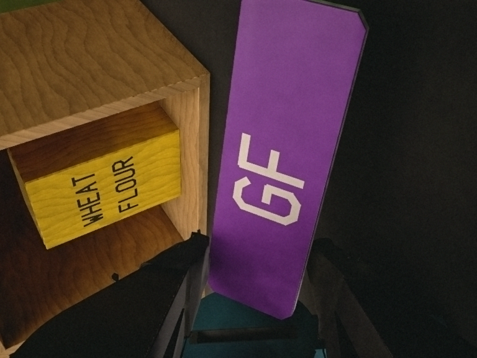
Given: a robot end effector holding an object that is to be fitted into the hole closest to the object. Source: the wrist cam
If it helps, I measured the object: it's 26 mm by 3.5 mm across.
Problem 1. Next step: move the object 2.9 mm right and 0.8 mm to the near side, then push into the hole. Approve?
No. That move goes the wrong way. Swing the object's tail end 13 degrees left and 4 degrees to the far side, pivoting on its leading end. Turn it 22 degrees counterclockwise, as seen from its tail end. Move the object 2.9 mm left and 0.8 mm to the near side. Then slide it straight in.
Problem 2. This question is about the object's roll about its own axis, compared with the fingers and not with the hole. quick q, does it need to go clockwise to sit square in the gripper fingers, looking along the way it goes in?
no
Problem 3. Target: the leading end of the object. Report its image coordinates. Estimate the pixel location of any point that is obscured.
[248, 301]
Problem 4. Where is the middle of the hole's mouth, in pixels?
[243, 334]
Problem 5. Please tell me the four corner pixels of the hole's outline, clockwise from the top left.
[198, 331], [289, 326], [289, 338], [196, 343]
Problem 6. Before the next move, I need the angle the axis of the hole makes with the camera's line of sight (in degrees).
43 degrees
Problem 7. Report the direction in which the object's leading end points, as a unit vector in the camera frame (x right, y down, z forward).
[-0.13, 0.83, 0.54]
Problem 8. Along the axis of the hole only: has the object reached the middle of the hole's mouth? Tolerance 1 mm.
no
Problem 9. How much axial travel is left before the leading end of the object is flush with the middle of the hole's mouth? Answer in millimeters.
11.6 mm
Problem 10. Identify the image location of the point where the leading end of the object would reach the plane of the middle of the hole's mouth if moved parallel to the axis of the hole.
[252, 331]
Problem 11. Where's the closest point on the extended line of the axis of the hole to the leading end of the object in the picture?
[238, 305]
